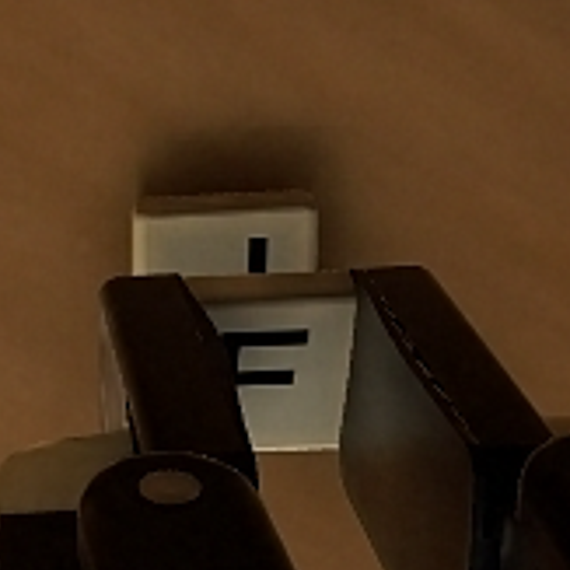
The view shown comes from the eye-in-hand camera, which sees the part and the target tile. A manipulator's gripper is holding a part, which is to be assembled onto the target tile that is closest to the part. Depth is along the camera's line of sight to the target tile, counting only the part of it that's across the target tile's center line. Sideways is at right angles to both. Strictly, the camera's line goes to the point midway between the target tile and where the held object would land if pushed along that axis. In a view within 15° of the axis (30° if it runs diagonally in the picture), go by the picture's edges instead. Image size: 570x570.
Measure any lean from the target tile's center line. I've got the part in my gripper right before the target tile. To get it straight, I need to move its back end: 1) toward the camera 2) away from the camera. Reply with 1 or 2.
1

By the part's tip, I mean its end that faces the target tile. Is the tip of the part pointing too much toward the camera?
Yes

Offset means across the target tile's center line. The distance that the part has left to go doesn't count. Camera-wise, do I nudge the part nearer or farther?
farther

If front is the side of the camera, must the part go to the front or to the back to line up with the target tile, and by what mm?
To the back, 4.7 mm.
